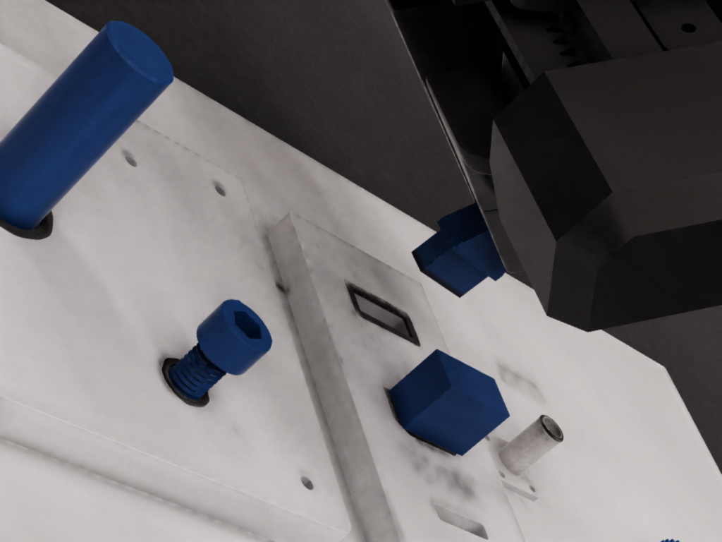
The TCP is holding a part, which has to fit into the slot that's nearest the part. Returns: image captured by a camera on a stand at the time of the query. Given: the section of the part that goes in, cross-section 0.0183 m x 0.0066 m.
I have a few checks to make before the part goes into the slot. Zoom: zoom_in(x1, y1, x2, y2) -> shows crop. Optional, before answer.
zoom_in(310, 160, 510, 360)
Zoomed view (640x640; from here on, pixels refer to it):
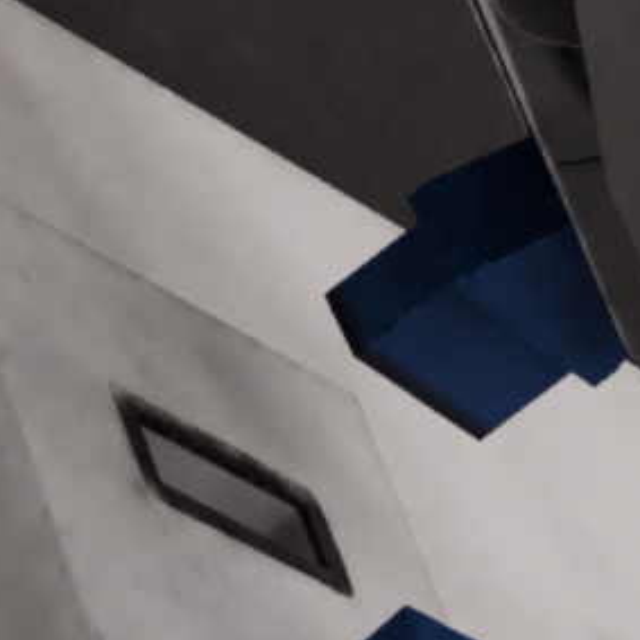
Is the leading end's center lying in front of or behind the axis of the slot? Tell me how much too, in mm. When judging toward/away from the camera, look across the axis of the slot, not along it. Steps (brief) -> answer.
Leading end at [402, 368], slot at [233, 492]
Gap along the axis ≈ 16.8 mm
Pushed straight in, it lands at [252, 503]
Its miss has a component of 6.7 px away from the viewer
Scale that way ≈ 4.86 px/mm
Offset = 6.7 / 4.86 = 1.4 mm
=> 1.4 mm behind
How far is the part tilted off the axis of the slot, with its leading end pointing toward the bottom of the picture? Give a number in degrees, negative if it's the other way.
-5
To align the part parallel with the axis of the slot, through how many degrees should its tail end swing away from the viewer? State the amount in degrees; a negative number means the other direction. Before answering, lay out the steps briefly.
If it were straight, the part would be seen about 70° from end-on
It's seen about 75° from end-on
Its tail end leans 75 - 70 = 5° away from the viewer, so its leading end points toward the viewer
=> -5
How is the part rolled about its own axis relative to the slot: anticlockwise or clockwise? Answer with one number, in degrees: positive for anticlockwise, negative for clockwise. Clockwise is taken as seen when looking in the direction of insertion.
7
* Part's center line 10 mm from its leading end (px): [503, 292]
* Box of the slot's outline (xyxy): [135, 413, 330, 571]
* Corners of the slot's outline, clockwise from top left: [135, 413], [304, 502], [330, 571], [160, 482]
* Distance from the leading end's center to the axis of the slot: 2.1 mm
